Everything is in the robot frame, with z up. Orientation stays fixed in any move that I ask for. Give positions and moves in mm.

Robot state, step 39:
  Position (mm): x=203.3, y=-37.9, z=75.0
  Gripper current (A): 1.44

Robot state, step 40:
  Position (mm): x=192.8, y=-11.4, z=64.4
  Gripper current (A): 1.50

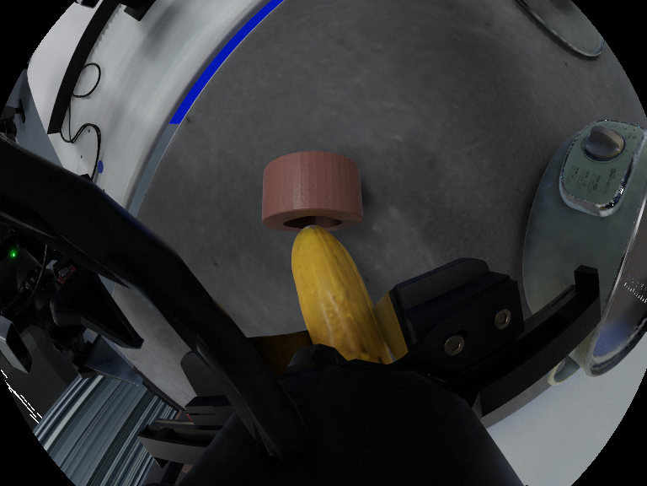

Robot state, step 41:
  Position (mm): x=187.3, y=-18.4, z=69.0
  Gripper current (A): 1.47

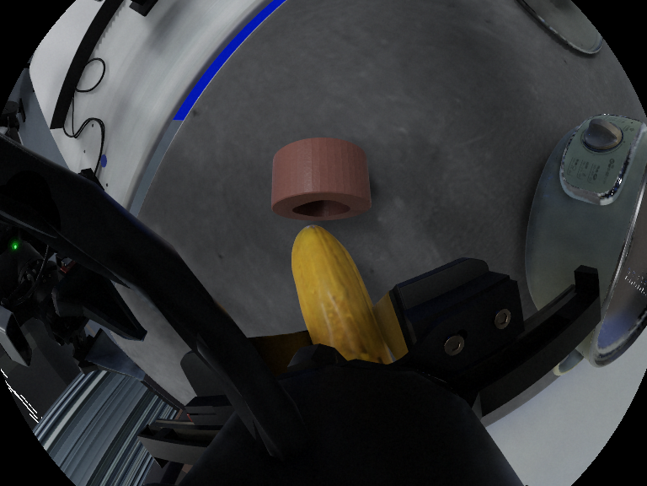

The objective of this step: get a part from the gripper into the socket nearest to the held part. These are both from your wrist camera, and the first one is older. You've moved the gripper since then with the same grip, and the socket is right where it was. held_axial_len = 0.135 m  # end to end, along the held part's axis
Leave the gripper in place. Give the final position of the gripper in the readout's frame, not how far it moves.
x=187.3, y=-18.4, z=69.0
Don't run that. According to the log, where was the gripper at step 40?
x=192.8, y=-11.4, z=64.4
